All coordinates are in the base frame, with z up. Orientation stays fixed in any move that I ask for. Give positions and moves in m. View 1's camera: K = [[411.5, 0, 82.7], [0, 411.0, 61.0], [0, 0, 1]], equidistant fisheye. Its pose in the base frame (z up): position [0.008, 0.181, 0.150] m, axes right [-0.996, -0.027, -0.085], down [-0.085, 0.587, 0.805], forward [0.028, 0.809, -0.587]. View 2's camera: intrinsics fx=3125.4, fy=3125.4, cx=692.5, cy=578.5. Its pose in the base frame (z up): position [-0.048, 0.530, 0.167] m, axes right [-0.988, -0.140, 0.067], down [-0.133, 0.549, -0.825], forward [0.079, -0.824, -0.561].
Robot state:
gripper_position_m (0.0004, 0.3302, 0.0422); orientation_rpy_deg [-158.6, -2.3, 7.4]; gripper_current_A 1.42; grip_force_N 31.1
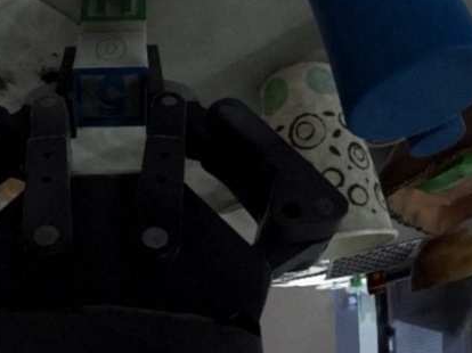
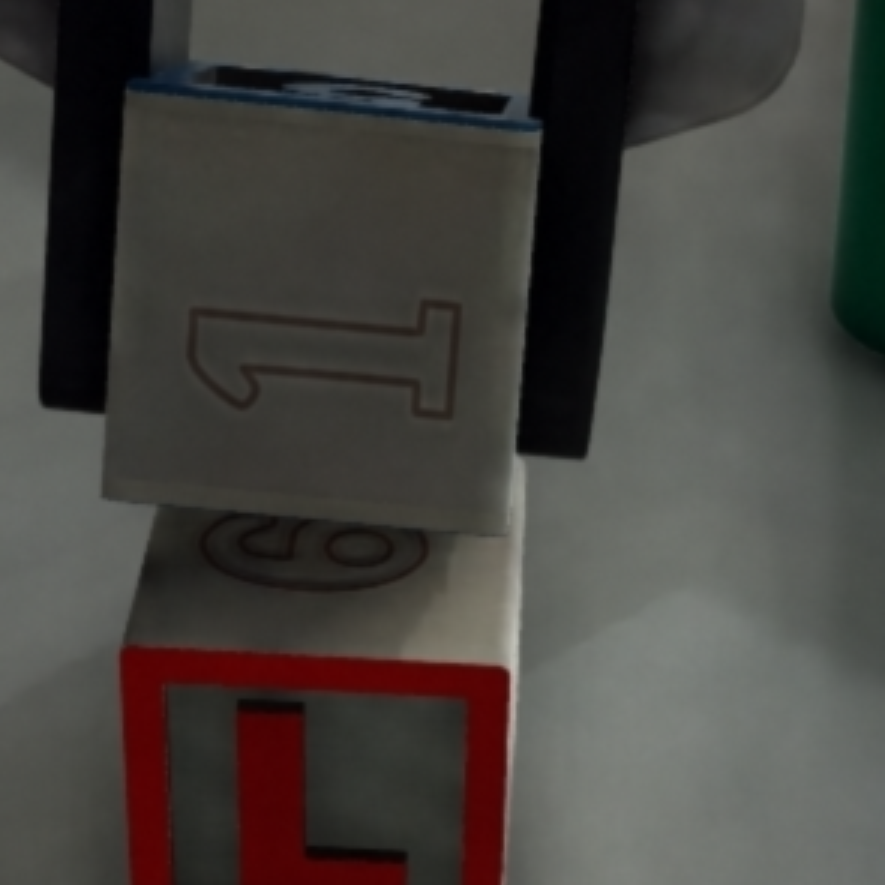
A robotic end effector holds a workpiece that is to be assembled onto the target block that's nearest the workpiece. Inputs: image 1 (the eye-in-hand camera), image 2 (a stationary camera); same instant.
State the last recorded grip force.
31.1 N
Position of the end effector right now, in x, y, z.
(0.0004, 0.3302, 0.0422)
